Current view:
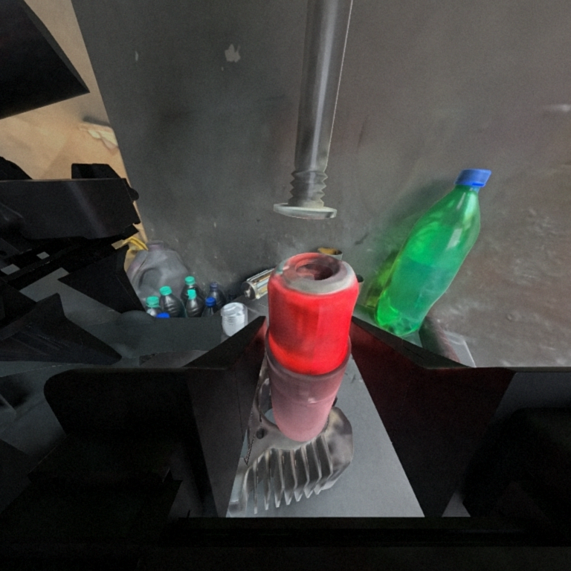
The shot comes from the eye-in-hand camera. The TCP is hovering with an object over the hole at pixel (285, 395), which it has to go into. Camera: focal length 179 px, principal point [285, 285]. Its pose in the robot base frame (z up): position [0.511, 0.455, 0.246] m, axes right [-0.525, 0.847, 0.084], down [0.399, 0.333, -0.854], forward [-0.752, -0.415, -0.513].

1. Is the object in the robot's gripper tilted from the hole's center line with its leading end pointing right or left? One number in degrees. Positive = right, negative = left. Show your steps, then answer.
Leading end at [299, 407]
50 mm back along its center line: [302, 378]
If it were straight, that would be at [308, 372]
The difference has a component of 4.5 px left
At about 1.43 px/mm, that's 4.5 / 1.43 = 3.1 mm
Its top leans asin(3.1 / 50) = 4° that way, so its leading end points right
Final answer: 4
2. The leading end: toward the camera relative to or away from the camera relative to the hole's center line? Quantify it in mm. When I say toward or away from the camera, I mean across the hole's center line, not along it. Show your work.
Leading end at [299, 407], hole at [285, 395]
Gap along the axis ≈ 4.5 mm
Pushed straight in, it lands at [299, 409]
Its miss has a component of 9.3 px toward the camera
Scale that way ≈ 1.16 px/mm
Offset = 9.3 / 1.16 = 8.0 mm
Final answer: 8.0 mm toward
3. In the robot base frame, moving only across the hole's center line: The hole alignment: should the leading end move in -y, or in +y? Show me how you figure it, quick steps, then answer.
Move right ≈ -14.7 mm, along [-0.31, 0.95, 0.00]
Move away from the camera ≈ 8.0 mm, along [-0.95, -0.31, 0.00]
y: -14.7 × 0.95 + 8.0 × -0.31 = -16.4 mm
Final answer: -y
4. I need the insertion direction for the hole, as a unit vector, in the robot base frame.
[0.00, 0.00, -1.00]
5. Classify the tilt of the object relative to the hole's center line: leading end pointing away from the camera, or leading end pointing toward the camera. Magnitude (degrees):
6° away
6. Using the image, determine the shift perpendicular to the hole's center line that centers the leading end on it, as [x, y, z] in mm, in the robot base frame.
[-3.0, -16.4, 0.0]
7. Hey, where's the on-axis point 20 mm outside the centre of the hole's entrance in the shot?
[286, 383]
